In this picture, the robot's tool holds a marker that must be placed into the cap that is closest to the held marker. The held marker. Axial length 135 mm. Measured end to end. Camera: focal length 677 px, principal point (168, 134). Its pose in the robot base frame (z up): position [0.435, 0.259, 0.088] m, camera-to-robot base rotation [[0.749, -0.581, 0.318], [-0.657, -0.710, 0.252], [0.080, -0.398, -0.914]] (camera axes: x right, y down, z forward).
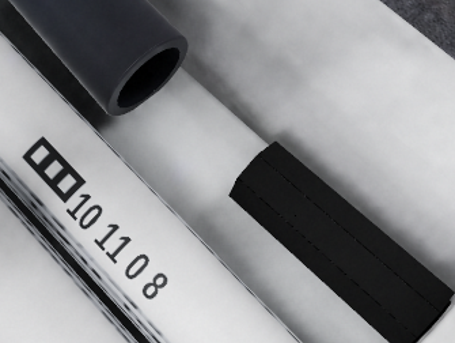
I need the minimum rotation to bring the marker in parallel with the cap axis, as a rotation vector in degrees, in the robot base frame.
[7, 0, -2]
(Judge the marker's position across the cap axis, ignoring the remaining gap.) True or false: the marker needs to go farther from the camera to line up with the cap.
False
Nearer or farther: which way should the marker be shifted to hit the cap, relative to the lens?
Nearer
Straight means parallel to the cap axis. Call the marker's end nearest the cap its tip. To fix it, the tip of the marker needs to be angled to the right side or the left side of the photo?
It needs to be angled to the right side.
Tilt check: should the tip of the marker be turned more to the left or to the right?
right
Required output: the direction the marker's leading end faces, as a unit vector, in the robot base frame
[-0.04, 0.99, -0.13]
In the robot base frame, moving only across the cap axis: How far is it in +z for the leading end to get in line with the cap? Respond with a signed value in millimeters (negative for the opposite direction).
3.1
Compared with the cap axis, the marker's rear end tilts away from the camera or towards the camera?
towards
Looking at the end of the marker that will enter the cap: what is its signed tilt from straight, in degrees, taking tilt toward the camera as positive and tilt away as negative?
-6°
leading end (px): (254, 170)
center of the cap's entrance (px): (147, 76)
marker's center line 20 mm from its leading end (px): (341, 246)
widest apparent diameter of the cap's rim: 83 px
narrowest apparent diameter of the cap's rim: 27 px
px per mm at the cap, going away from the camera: 1.8
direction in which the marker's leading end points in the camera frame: [-0.69, -0.63, 0.35]
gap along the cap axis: 25.5 mm
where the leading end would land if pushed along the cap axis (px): (162, 73)
